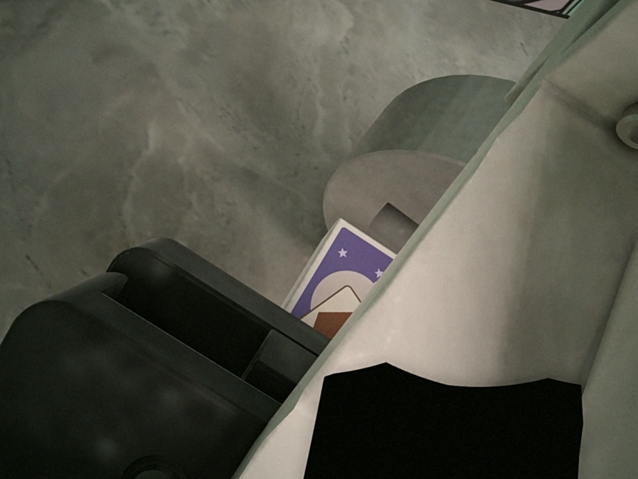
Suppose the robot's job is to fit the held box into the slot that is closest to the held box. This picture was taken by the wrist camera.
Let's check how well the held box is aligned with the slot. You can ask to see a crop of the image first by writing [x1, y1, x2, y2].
[260, 40, 620, 400]
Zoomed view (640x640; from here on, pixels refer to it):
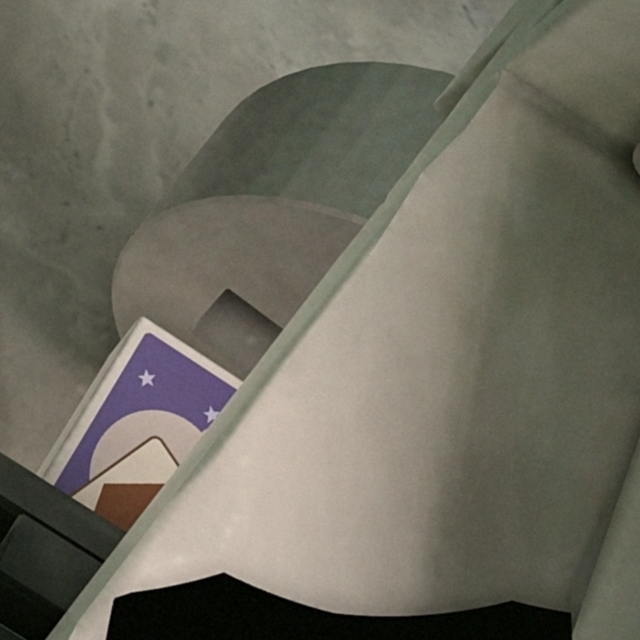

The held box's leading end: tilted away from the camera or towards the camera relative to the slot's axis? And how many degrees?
towards, 2°

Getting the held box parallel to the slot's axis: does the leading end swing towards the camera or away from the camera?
away

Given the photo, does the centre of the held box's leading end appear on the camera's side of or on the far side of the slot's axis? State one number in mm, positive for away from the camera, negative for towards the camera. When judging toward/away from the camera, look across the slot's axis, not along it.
-10.9

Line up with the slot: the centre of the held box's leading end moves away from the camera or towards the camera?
away

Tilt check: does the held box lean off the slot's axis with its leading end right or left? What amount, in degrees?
left, 4°

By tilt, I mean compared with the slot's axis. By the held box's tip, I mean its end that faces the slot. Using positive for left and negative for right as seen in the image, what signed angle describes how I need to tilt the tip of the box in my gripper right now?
-4°

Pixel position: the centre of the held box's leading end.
[259, 419]

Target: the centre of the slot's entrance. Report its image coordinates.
[326, 398]

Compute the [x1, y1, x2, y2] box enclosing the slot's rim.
[188, 287, 476, 500]

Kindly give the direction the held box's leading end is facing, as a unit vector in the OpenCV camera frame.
[0.47, -0.75, 0.46]

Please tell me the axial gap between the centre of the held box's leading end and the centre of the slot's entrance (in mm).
17.9 mm
